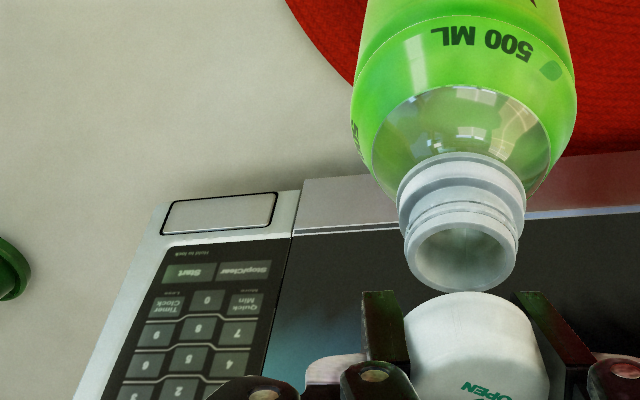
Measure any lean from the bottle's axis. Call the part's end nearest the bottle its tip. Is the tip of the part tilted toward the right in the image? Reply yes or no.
no

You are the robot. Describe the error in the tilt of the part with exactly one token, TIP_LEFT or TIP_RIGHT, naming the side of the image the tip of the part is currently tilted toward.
TIP_LEFT

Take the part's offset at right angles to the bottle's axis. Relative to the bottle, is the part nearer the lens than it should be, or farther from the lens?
Nearer

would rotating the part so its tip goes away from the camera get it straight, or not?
no

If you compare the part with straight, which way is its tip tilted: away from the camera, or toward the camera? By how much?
Away from the camera, 7 degrees

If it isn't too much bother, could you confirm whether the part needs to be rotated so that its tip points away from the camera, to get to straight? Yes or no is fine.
No
